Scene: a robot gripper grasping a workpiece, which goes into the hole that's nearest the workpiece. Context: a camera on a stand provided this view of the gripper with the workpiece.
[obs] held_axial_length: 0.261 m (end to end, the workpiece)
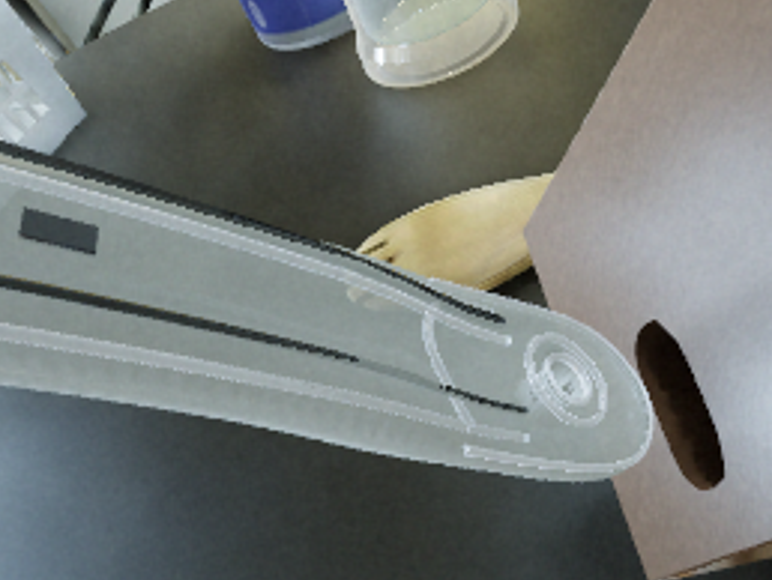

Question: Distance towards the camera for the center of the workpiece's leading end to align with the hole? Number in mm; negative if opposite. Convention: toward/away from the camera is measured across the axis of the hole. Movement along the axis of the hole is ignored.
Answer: 1
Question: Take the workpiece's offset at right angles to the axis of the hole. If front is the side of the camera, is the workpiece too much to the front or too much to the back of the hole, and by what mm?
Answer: Too much to the back, 1 mm.
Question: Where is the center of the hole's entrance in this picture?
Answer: (676, 401)
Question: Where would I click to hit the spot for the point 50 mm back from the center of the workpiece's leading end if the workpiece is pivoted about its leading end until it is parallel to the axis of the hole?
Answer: (246, 428)
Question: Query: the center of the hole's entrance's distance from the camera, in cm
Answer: 8.2 cm
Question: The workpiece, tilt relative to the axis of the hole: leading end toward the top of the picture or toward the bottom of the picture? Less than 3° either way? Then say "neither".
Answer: down
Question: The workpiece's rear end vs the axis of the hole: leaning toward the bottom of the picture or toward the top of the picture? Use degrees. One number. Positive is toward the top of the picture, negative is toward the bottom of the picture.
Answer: 9
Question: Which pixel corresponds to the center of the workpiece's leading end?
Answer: (639, 404)
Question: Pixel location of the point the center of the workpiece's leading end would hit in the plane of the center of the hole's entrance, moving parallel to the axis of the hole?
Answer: (671, 402)
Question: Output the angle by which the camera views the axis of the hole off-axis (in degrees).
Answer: 45°
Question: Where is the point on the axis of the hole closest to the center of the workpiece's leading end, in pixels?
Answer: (644, 403)
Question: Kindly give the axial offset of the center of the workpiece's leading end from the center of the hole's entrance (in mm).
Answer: 6 mm
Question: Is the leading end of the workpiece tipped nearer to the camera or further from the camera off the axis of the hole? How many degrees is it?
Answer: further, 11°
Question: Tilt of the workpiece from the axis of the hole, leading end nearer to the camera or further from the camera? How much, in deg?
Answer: further, 11°
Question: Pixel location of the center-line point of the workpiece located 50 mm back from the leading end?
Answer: (263, 333)
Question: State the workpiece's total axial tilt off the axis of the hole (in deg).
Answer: 14°
